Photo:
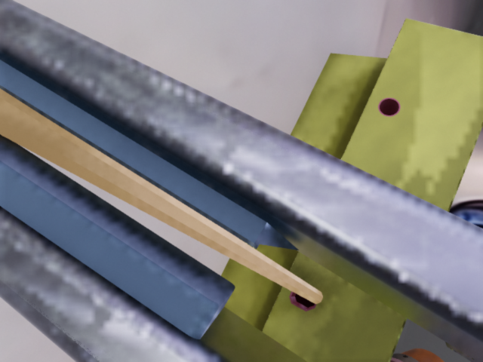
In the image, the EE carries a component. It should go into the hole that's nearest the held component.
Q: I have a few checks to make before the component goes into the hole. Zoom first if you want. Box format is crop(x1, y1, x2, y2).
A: crop(270, 240, 370, 340)
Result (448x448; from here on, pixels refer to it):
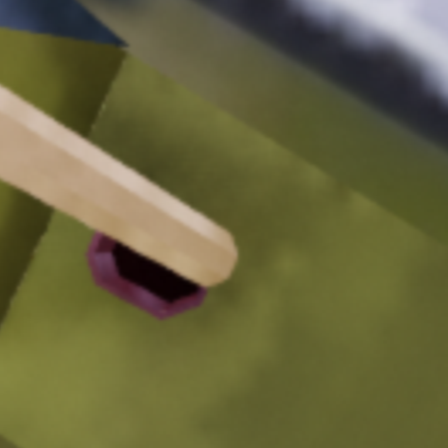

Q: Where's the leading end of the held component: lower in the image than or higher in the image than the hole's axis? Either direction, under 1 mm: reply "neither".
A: neither

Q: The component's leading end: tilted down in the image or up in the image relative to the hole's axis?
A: Down

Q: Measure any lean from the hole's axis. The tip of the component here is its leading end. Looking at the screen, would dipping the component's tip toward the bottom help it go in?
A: No

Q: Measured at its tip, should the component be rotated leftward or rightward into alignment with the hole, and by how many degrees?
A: Leftward, 24°

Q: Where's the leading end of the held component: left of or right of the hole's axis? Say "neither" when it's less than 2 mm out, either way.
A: Right

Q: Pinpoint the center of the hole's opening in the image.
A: [152, 256]

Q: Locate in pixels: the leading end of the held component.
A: [203, 253]

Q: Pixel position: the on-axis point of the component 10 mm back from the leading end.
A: [139, 215]

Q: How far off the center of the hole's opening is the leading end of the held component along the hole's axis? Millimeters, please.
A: Hard to tell from nearly end-on: about 0 to 6 mm. A look from the side would settle it.

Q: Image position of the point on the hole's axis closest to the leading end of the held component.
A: [151, 256]

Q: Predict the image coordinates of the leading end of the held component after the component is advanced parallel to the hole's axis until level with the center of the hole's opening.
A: [204, 253]

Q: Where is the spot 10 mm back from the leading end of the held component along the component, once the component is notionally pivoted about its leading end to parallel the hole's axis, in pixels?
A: [200, 254]

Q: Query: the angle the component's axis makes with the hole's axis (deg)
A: 29
